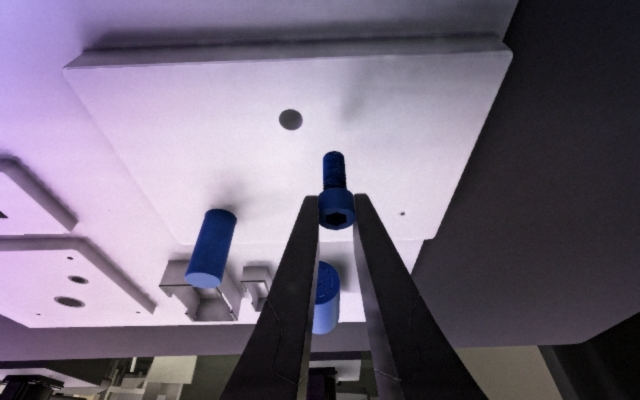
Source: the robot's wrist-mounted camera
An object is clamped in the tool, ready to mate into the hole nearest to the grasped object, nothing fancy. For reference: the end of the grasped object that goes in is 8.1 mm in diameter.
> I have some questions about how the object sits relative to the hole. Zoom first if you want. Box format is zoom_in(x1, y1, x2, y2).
zoom_in(240, 80, 420, 260)
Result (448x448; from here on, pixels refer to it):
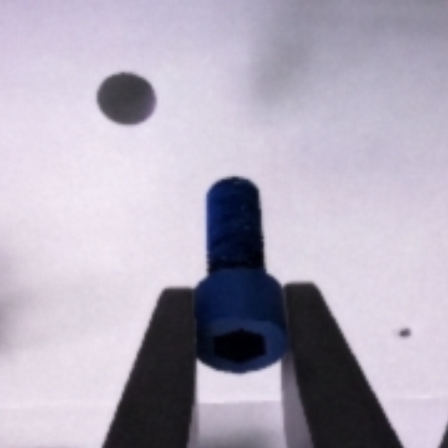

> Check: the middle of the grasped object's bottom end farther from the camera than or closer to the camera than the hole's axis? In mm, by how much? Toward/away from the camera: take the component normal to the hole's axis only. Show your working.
Leading end at (232, 194), hole at (126, 99)
Gap along the axis ≈ 12.3 mm
Pushed straight in, it lands at (229, 146)
Its miss has a component of 43.5 px farther from the camera
Scale that way ≈ 5.4 px/mm
Offset = 43.5 / 5.4 = 8.1 mm
So: farther, 8.1 mm

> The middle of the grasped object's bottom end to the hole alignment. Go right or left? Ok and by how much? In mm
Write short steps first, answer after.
Leading end at (232, 194), hole at (126, 99)
Gap along the axis ≈ 12.3 mm
Pushed straight in, it lands at (229, 146)
Its miss has a component of 103.9 px right
Scale that way ≈ 6.33 px/mm
Offset = 103.9 / 6.33 = 16.4 mm
So: left, 16.4 mm

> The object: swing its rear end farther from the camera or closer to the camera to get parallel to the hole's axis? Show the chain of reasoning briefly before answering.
If it were straight, the object would be seen about 39° from end-on
It's seen about 42° from end-on
Its rear end leans 42 - 39 = 3° farther from the camera, so its leading end points closer to the camera
So: closer
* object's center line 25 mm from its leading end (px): (239, 325)
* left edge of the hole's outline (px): (97, 99)
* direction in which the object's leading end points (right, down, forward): [-0.01, -0.77, 0.64]
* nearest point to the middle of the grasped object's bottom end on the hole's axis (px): (121, 147)
